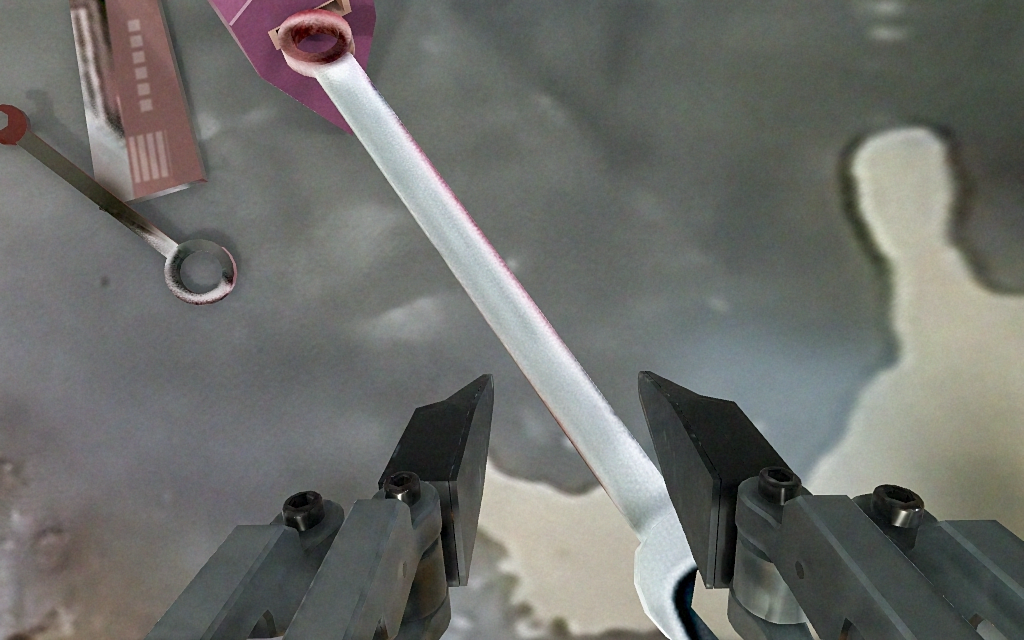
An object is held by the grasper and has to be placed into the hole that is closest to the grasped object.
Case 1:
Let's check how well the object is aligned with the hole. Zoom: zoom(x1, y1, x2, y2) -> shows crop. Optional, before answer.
zoom(170, 0, 480, 310)
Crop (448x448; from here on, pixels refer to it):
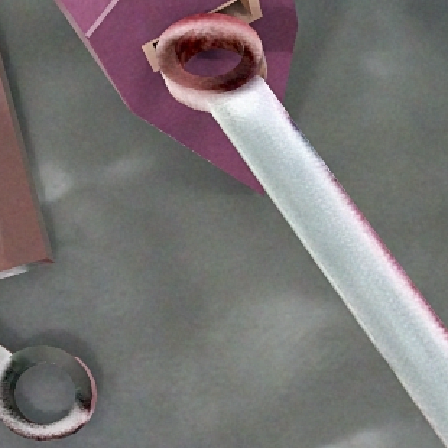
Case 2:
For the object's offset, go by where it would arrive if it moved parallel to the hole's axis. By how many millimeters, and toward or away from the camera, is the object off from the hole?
6 mm toward the camera.
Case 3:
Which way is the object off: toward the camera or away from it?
Toward the camera, 6 mm.
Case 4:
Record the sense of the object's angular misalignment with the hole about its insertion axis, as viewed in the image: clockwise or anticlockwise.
clockwise
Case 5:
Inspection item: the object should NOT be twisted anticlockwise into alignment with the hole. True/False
False
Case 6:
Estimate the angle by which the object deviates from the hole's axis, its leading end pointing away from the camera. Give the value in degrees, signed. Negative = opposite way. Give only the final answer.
13.2
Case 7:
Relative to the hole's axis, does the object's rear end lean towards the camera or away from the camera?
Towards
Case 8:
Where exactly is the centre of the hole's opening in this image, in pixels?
(204,30)
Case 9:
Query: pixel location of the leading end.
(188,29)
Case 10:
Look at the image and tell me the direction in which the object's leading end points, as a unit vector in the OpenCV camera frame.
[-0.57, -0.79, 0.24]
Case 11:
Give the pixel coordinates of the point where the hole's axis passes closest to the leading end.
(208,36)
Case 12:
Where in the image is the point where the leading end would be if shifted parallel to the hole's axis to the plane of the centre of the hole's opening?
(185,23)
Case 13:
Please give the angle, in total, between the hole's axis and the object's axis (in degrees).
13.3 deg
